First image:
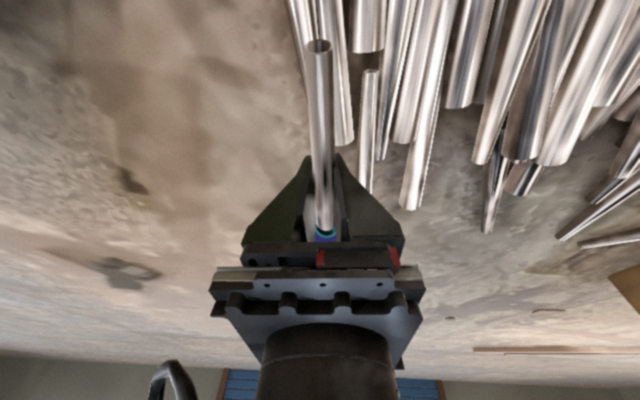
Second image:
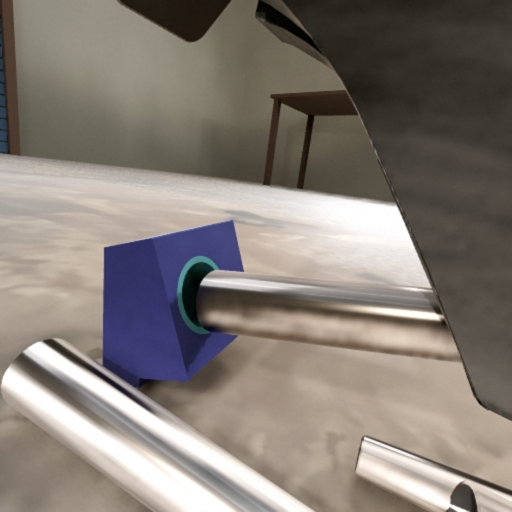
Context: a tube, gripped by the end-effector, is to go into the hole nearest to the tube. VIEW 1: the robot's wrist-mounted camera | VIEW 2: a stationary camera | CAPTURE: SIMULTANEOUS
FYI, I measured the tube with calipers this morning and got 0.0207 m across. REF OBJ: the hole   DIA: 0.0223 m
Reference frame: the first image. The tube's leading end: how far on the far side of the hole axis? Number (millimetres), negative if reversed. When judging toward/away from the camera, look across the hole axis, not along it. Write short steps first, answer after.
The first image: leading end at (326, 221), hole at (326, 224)
The second image: leading end at (215, 300), hole at (204, 294)
Let g be the gap along the axis, d the offset away from the first image's camera, and s the offset to the right in the first image
s ≈ 0.4 mm
In the first image it looks 3.6 mm out along the axis: 0.28 g + 0.96 d = 3.6
In the second image it looks 3.7 mm out along the axis: 0.79 g + 0.29 d - 0.54 s = 3.7
Solving: g = 4.0 mm, d = 2.6 mm
So: 2.6
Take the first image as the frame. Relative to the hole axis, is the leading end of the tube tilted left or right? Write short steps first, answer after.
Leading end at (326, 221)
50 mm back along its center line: (325, 196)
If it were straight, that would be at (320, 203)
The difference has a component of 6.3 px right
At about 1.26 px/mm, that's 6.3 / 1.26 = 5.0 mm
Its rear end leans asin(5.0 / 50) = 6° that way, so its leading end points left
So: Left
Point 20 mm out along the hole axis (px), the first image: (325, 218)
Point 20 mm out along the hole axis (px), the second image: (255, 290)
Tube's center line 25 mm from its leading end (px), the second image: (281, 307)
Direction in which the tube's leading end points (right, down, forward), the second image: [-0.86, -0.01, 0.51]
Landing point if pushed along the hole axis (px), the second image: (206, 301)
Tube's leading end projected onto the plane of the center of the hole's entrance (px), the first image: (326, 222)
